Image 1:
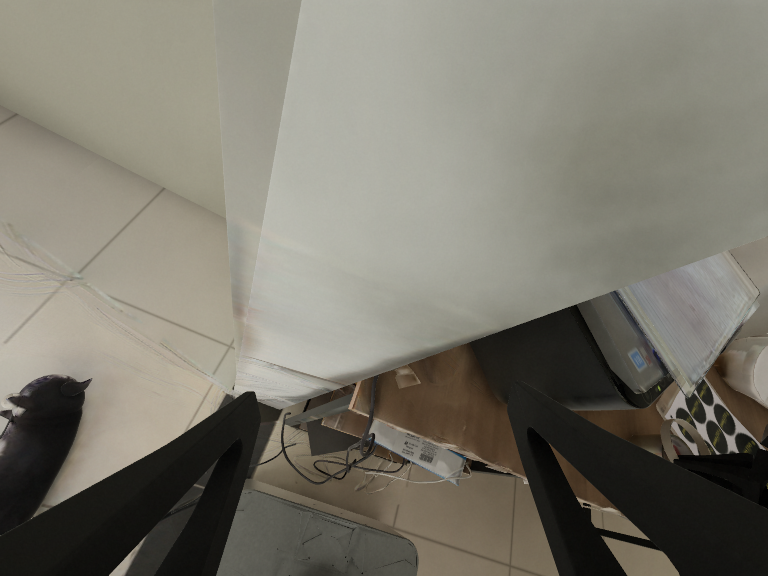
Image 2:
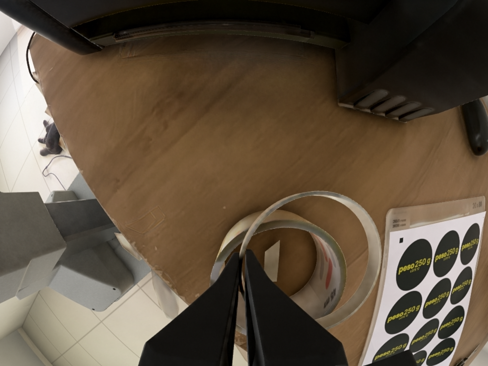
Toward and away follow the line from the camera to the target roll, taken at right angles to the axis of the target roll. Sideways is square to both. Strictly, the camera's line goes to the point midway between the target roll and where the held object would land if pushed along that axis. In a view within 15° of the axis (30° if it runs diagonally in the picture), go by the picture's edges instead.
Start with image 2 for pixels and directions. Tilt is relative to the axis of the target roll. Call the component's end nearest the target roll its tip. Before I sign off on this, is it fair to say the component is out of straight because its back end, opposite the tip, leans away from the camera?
No

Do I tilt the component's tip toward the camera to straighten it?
Yes.

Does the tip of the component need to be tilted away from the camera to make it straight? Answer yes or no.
no

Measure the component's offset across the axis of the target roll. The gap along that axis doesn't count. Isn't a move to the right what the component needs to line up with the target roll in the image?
No

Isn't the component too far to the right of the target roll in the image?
Yes

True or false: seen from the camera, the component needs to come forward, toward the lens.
False

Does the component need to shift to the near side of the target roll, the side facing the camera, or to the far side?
far

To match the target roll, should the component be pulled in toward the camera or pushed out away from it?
Pushed out
